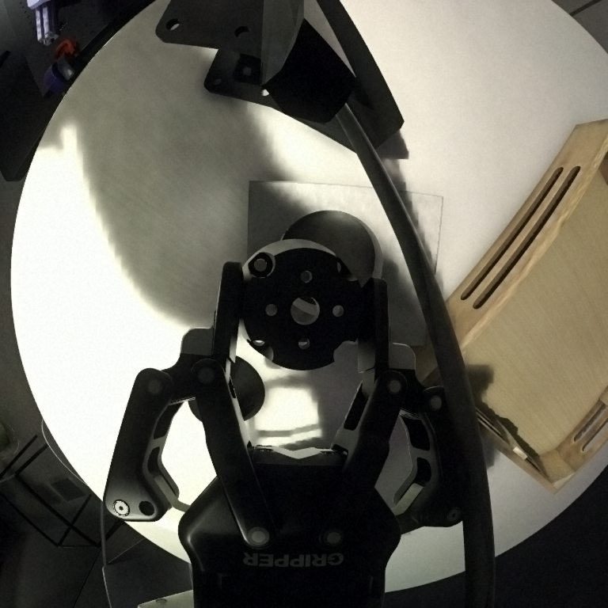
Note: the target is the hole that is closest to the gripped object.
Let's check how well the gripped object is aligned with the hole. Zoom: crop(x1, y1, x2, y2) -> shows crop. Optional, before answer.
crop(130, 100, 430, 400)
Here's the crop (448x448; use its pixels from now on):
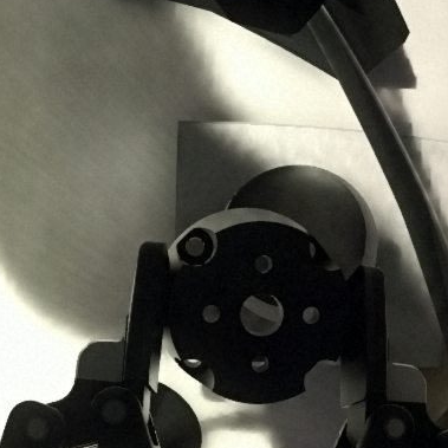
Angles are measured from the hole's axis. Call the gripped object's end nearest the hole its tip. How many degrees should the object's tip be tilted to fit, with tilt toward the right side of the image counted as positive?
8°
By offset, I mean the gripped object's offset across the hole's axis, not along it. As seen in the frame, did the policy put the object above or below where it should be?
Below
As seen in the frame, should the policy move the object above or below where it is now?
Above
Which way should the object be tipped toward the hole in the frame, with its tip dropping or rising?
rising
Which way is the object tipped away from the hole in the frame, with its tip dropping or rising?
dropping
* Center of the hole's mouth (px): [298, 247]
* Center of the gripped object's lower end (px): [247, 302]
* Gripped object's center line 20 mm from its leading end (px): [254, 308]
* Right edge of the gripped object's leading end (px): [337, 301]
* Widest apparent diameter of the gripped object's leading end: 185 px
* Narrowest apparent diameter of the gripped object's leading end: 183 px
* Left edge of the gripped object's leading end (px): [153, 303]
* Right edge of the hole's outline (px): [378, 248]
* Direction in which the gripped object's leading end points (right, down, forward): [-0.13, -0.09, 0.99]
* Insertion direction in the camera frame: [0.01, -0.29, 0.96]
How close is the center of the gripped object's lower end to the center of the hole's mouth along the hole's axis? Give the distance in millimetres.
Can't tell exactly from nearly end-on: roughly 27 to 46 mm. A side view would help.
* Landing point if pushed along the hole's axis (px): [249, 279]
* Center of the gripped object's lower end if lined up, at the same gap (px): [304, 263]
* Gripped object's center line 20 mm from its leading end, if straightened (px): [244, 321]
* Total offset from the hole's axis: 23 mm
